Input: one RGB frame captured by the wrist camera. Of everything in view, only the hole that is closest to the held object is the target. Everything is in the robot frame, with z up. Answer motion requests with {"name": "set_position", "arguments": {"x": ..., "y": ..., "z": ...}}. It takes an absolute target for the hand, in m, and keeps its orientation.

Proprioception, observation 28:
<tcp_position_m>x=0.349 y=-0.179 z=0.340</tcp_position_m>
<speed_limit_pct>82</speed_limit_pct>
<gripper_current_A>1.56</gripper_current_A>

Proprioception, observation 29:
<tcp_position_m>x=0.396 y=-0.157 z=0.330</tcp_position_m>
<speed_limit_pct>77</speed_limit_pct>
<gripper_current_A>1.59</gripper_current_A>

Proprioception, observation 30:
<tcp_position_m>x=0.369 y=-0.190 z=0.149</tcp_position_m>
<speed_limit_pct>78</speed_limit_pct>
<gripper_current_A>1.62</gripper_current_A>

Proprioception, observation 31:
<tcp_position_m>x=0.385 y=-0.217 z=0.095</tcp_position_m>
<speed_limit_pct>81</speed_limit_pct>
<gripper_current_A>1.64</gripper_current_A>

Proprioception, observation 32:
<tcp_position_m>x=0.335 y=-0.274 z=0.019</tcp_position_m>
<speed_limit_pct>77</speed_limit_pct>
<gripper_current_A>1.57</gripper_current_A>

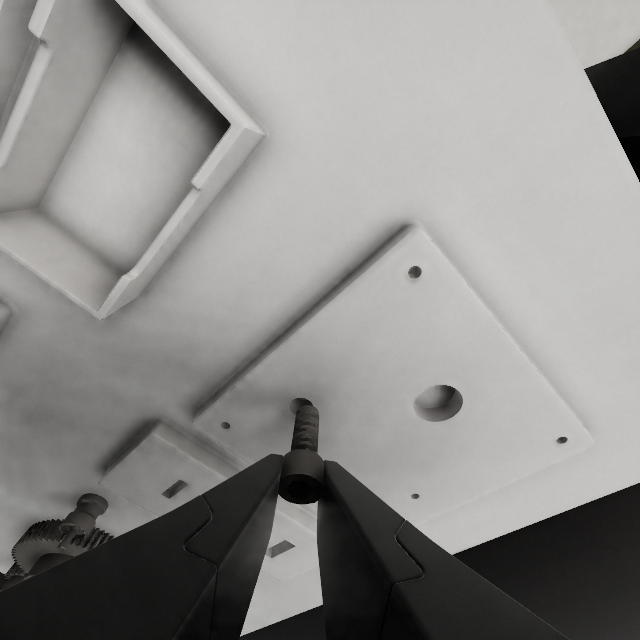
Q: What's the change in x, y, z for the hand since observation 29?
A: x=-0.061 y=-0.117 z=-0.311
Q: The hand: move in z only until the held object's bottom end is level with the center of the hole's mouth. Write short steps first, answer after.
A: Now at x=0.335 y=-0.274 z=0.019
Move by x=0.000 y=0.000 z=-0.006
x: 0.335 + 0.000 = 0.335
y: -0.274 + 0.000 = -0.274
z: 0.019 - 0.006 = 0.013
So: {"name": "set_position", "arguments": {"x": 0.335, "y": -0.274, "z": 0.013}}
